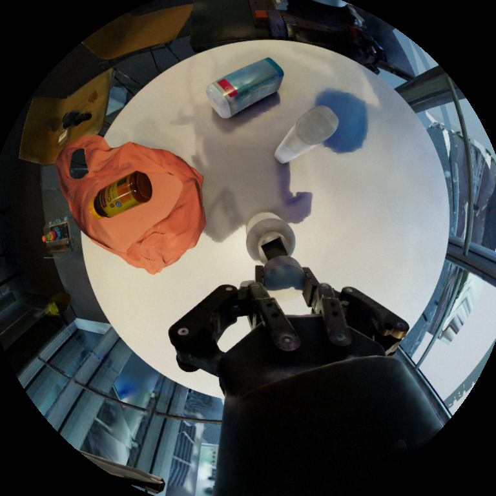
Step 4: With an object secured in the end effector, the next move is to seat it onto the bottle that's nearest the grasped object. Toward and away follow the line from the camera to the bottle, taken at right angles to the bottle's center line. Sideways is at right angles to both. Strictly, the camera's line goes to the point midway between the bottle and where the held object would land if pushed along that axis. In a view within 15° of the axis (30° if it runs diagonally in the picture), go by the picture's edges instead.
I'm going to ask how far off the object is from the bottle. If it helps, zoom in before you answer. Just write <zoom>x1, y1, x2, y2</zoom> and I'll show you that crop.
<zoom>230, 220, 340, 330</zoom>
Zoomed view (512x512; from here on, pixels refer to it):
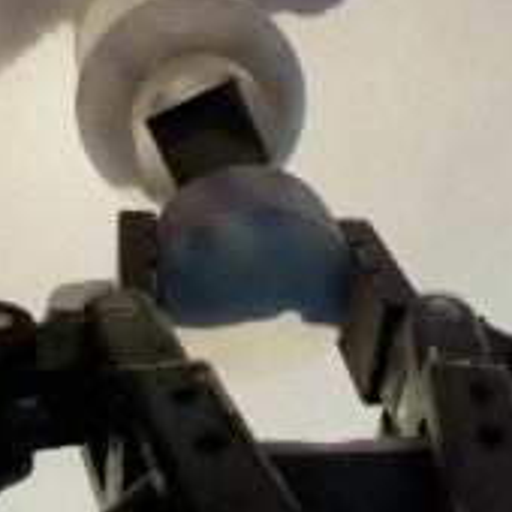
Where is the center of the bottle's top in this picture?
(208, 141)
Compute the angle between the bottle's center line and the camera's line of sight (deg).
20.7°
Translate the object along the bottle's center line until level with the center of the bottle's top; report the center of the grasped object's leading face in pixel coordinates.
(228, 217)
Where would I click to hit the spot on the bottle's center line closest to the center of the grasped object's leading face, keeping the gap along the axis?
(221, 169)
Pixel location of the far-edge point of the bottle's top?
(235, 203)
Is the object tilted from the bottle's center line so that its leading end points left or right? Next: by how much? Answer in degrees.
right, 4.6°
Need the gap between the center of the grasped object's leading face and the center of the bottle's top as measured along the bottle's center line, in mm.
16.8 mm
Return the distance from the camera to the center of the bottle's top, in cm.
18.2 cm
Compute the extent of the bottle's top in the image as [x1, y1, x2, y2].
[135, 70, 280, 209]
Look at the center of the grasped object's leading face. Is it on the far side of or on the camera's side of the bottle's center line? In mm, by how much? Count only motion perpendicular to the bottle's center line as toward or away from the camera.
far side, 18.2 mm
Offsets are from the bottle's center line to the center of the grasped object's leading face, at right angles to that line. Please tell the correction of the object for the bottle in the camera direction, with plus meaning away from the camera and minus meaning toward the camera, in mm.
-18.2 mm
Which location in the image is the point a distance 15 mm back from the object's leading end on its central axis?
(252, 291)
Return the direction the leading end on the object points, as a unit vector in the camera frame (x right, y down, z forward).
[0.04, -0.38, 0.92]
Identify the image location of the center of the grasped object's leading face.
(242, 250)
